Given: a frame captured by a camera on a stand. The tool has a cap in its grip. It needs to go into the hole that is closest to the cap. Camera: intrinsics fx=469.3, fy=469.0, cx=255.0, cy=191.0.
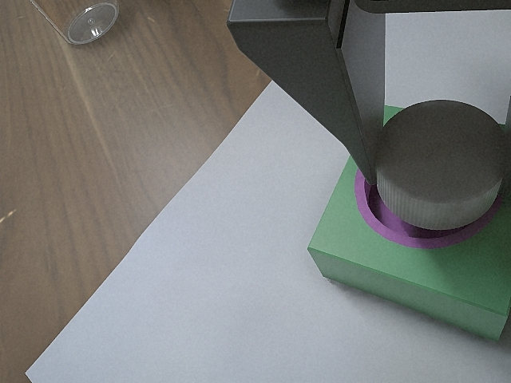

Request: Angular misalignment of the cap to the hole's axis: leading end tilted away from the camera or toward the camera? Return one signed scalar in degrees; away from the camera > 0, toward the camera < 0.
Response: 1
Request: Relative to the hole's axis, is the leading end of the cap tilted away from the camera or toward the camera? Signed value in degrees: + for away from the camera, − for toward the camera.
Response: 1
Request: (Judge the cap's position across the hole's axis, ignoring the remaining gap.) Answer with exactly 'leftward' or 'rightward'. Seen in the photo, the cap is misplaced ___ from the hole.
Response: rightward
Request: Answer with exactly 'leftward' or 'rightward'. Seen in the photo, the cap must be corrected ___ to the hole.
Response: leftward
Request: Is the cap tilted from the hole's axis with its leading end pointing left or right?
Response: left
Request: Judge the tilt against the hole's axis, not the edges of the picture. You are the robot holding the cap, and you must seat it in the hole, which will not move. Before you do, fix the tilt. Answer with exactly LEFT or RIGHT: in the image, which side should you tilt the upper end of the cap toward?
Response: LEFT
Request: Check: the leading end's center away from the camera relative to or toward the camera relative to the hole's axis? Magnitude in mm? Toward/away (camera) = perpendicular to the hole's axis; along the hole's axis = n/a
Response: toward, 0.6 mm
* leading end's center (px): (437, 180)
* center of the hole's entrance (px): (426, 182)
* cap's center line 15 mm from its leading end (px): (441, 155)
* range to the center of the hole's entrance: 16.5 cm
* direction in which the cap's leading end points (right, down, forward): [0.25, 0.49, 0.84]
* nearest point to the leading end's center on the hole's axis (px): (425, 179)
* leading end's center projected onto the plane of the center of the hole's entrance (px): (437, 183)
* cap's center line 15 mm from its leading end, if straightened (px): (437, 155)
